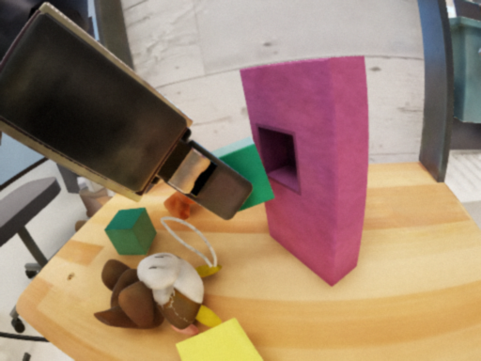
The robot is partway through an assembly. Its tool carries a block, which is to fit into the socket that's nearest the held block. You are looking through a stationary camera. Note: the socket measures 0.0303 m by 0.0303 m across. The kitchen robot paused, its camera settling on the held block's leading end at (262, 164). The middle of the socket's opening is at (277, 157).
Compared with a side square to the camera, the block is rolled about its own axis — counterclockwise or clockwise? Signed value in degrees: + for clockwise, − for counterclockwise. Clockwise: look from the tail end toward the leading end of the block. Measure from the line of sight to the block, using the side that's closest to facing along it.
15
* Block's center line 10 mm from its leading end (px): (244, 171)
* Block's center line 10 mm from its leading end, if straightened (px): (245, 171)
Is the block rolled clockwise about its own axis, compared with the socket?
No
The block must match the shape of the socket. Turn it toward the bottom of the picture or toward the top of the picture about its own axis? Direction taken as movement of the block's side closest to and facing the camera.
Down
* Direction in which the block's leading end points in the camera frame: [0.93, -0.36, -0.09]
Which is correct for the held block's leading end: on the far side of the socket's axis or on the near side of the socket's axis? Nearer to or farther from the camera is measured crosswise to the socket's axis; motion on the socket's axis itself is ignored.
Far side
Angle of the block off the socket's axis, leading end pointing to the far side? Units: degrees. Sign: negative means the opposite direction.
-26
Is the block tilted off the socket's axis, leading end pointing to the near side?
Yes
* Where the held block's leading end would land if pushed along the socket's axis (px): (275, 159)
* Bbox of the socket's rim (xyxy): [257, 126, 298, 191]
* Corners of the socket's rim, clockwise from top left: (257, 126), (292, 135), (298, 191), (266, 174)
